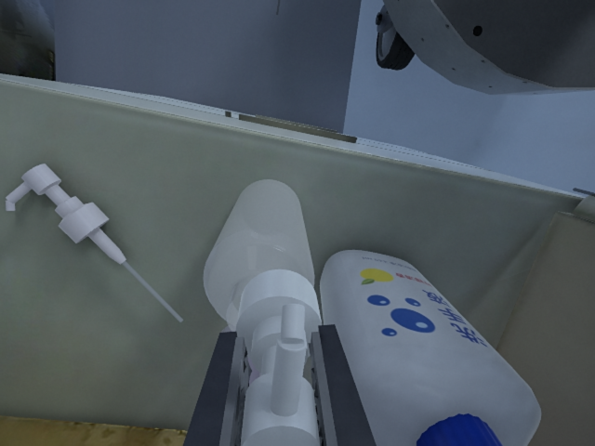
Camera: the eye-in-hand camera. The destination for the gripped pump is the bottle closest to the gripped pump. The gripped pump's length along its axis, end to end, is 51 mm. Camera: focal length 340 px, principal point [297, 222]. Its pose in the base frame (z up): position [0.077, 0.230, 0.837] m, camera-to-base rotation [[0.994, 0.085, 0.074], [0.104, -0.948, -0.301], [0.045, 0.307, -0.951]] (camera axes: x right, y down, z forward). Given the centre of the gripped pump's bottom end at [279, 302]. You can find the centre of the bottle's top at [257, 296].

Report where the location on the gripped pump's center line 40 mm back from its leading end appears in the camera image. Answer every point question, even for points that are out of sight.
[281, 402]
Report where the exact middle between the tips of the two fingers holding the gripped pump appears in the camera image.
[279, 354]
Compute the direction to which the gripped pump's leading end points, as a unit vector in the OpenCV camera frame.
[-0.06, -0.33, 0.94]
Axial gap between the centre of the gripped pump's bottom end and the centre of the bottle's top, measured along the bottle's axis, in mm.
14.7 mm
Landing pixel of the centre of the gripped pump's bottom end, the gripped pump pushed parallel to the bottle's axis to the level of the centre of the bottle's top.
[279, 281]
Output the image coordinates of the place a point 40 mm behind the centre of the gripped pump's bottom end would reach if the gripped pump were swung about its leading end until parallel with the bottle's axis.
[277, 399]
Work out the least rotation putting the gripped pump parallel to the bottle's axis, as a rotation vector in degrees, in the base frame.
[-1, -1, 0]
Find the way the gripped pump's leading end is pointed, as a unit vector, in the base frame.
[-0.02, 0.02, -1.00]
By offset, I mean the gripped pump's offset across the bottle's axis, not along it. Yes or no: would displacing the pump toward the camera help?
No
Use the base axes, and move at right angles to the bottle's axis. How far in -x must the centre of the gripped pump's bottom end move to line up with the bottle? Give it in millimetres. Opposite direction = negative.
+7.6
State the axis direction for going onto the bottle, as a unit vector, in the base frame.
[0.00, 0.00, -1.00]
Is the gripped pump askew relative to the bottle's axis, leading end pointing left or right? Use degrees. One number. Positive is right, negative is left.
-1
